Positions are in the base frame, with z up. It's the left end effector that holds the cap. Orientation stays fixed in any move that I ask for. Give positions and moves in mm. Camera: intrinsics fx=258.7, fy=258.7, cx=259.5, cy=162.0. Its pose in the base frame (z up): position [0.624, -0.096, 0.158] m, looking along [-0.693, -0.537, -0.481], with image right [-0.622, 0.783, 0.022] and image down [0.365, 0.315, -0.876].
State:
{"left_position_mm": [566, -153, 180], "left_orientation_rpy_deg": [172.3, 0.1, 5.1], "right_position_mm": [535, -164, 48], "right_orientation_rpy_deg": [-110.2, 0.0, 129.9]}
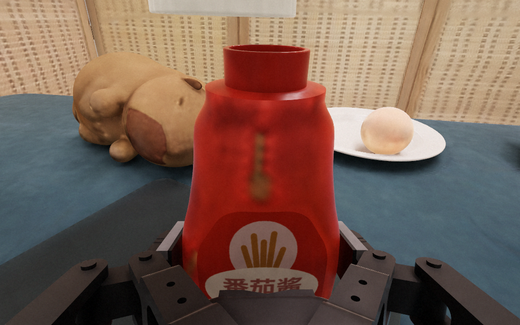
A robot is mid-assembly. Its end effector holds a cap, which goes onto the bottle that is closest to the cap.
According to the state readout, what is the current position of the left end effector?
[566, -153, 180]

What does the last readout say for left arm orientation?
[172.3, 0.1, 5.1]
